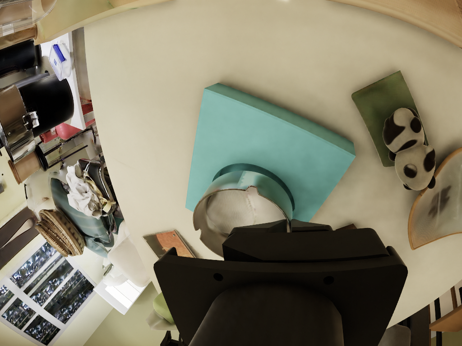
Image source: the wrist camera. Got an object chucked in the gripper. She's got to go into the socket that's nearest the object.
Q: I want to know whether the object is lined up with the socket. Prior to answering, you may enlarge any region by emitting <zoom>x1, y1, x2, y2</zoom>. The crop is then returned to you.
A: <zoom>150, 130, 310, 290</zoom>
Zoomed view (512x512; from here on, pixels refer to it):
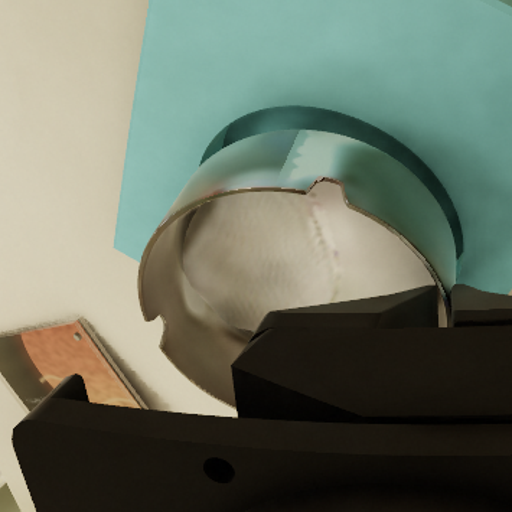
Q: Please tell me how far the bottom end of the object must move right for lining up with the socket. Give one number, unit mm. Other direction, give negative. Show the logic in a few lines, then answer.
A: Leading end at (311, 254), socket at (322, 230)
Gap along the axis ≈ 10.2 mm
Pushed straight in, it lands at (324, 232)
Its miss has a component of 2.2 px right
Scale that way ≈ 3.39 px/mm
Offset = 2.2 / 3.39 = 0.6 mm
=> -0.6
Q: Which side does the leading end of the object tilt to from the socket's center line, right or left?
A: Left
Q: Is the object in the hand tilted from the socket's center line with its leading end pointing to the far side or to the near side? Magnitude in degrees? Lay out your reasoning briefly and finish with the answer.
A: If it were straight, the object would be seen about 47° from end-on
It's seen about 38° from end-on
Its tail end leans 47 - 38 = 9° to the near side, so its leading end points to the far side
=> 9° to the far side
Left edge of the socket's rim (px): (200, 162)
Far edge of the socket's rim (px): (280, 306)
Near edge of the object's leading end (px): (369, 142)
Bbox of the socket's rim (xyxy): [196, 105, 463, 329]
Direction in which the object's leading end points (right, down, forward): [0.25, -0.45, 0.86]
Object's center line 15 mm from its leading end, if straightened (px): (291, 290)
